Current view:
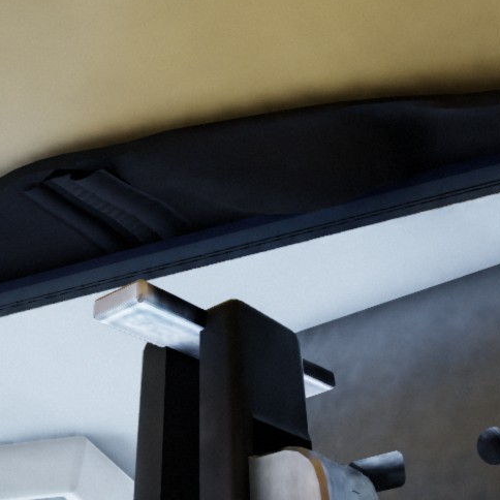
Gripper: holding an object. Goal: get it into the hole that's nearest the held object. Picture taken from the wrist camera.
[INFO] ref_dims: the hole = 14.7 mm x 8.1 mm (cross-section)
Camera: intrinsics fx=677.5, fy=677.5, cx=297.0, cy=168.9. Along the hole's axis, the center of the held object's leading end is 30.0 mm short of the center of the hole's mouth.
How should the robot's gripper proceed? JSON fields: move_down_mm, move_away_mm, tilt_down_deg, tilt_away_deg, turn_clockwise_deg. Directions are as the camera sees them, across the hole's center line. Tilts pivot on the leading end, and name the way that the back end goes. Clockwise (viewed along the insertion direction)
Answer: {"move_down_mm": 8.0, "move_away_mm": -5.0, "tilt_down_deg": -7, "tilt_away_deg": 4, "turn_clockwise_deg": 1}
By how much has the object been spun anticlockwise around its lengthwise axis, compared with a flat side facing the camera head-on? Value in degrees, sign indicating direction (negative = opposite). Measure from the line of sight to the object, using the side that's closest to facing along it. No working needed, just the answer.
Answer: +36
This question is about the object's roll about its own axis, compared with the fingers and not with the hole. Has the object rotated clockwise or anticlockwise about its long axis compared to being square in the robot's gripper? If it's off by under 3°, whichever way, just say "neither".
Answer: neither
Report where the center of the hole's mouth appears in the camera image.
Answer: [375, 473]
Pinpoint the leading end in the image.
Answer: [315, 386]
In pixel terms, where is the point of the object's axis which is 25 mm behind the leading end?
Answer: [246, 356]
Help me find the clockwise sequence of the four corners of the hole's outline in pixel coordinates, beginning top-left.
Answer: [346, 463], [402, 449], [406, 485], [349, 498]
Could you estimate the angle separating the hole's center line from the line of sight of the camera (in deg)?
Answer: 31
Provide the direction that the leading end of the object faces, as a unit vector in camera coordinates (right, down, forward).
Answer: [0.54, 0.46, 0.70]
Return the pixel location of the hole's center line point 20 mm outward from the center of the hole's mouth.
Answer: [334, 447]
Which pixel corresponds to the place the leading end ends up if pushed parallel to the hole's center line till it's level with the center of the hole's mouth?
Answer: [377, 432]
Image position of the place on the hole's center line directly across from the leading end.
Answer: [310, 431]
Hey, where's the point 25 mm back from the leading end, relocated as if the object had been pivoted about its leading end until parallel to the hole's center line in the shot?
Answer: [249, 338]
